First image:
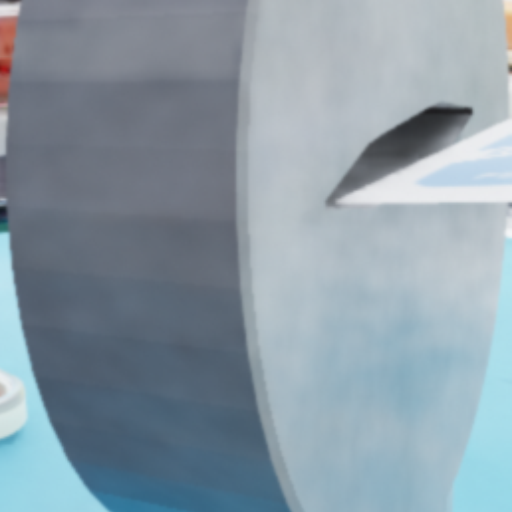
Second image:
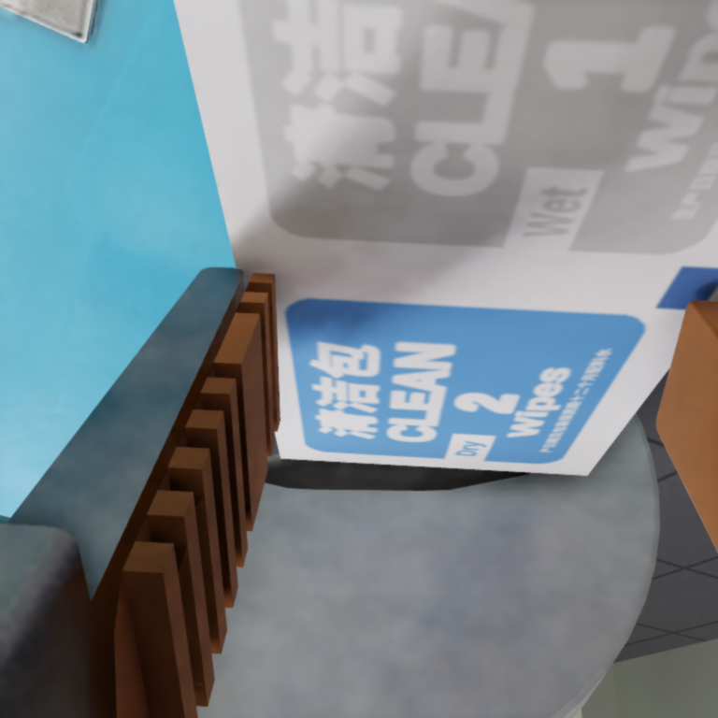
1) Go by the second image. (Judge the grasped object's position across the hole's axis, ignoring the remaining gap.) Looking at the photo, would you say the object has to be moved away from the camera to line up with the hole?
Yes

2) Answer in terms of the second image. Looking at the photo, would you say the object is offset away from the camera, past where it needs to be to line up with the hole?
No

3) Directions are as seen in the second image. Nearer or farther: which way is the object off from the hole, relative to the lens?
Nearer

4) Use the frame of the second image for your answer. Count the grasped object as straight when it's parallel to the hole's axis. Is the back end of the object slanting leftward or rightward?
It slants rightward.

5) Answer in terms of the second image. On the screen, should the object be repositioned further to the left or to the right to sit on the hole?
It should be repositioned further to the left.

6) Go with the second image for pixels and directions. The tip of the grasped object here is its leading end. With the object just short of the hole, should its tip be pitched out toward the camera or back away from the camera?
Out toward the camera
